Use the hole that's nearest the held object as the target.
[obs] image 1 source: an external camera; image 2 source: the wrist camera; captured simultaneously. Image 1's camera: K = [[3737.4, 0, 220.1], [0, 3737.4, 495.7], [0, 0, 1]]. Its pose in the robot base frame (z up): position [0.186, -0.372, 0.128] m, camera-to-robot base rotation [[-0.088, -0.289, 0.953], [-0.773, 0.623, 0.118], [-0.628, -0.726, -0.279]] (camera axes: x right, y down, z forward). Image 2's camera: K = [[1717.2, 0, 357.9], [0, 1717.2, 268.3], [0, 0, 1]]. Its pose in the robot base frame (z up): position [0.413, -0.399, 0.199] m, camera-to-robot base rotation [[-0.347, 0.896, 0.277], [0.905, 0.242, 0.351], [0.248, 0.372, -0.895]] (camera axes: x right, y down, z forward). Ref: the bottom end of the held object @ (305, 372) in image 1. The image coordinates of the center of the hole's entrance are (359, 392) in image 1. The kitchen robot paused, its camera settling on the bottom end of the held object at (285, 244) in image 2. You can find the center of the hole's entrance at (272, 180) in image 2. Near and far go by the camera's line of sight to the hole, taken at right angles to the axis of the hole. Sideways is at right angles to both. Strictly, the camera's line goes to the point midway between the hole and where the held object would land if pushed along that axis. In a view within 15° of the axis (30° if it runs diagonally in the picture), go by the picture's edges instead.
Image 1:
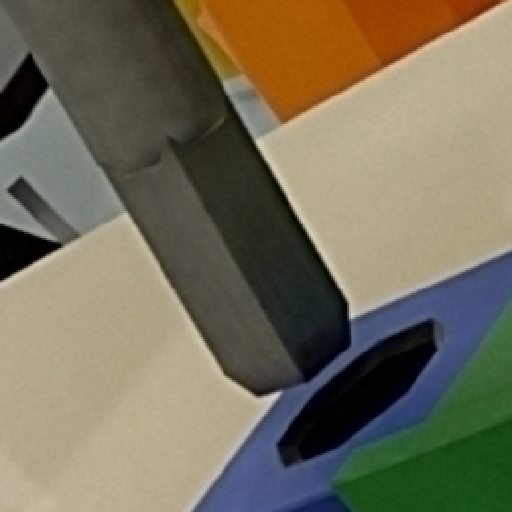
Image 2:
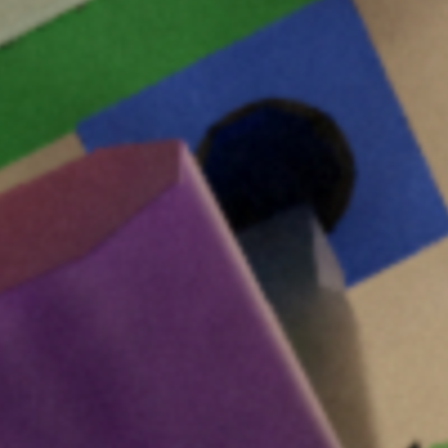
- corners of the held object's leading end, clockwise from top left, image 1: (248, 404), (300, 358), (362, 339), (310, 385)
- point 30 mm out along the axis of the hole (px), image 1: (103, 88)
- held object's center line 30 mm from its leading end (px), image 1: (105, 30)
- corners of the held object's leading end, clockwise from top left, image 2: (235, 227), (303, 197), (334, 260), (267, 289)
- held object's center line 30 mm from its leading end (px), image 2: (298, 386)
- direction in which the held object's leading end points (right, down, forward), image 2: [-0.07, -0.38, 0.92]
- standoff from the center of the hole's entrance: 2.5 mm
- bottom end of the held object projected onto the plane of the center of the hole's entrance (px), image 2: (279, 234)
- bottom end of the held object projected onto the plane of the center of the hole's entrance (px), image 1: (325, 396)
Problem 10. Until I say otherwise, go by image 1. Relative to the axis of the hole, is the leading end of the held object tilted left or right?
left
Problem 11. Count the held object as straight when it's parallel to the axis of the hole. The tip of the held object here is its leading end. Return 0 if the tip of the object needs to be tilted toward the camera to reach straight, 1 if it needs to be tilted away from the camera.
1
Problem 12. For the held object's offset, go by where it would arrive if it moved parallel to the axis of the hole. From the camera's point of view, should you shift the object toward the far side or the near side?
The near side
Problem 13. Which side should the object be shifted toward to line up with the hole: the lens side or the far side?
the lens side
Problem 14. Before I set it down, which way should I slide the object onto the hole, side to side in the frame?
Right
